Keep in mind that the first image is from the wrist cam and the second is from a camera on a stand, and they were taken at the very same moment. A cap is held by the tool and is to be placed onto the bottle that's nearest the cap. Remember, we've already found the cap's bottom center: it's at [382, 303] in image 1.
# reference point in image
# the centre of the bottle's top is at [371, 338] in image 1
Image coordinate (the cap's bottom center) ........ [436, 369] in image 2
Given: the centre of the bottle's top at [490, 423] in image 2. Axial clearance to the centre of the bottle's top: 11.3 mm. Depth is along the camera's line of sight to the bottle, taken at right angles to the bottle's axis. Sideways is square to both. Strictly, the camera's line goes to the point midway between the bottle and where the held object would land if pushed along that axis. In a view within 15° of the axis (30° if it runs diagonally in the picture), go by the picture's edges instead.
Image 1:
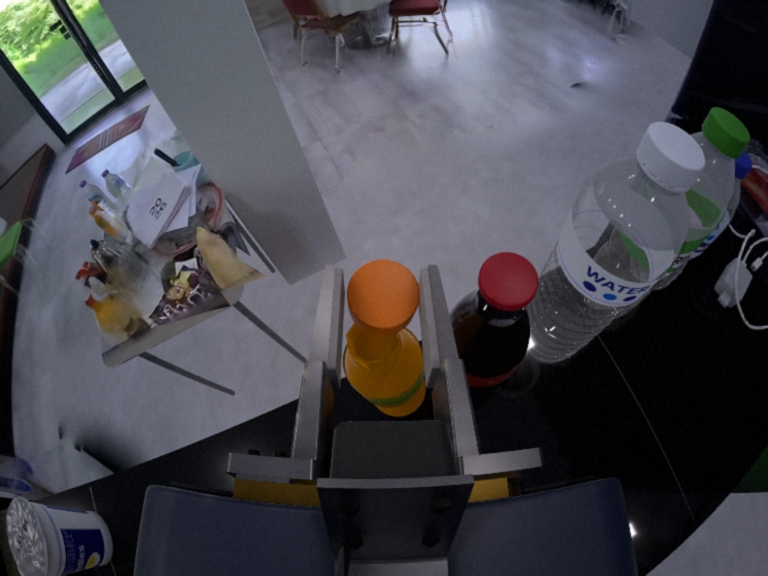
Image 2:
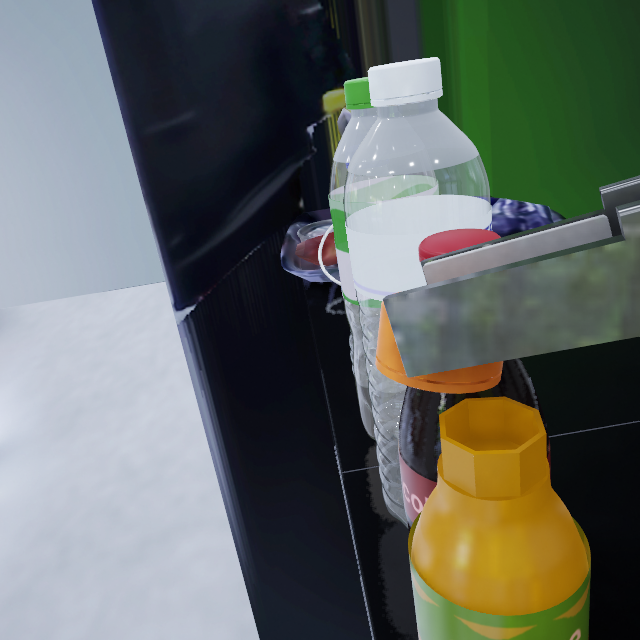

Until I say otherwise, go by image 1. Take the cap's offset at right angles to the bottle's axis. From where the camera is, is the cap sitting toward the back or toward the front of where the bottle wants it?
back
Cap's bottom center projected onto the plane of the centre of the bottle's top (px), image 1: [384, 312]
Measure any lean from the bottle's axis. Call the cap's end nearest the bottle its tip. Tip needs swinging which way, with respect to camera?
Toward the camera.
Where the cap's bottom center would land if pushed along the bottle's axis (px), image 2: [439, 406]
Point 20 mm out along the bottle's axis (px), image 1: [364, 324]
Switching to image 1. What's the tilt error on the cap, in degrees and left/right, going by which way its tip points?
6° left
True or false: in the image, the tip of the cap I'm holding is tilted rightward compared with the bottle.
False
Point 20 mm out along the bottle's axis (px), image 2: [486, 353]
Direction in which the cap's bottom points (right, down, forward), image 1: [-0.04, 0.30, 0.95]
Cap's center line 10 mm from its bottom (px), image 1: [382, 297]
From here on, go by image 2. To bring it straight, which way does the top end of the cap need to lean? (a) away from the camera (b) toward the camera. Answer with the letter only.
b
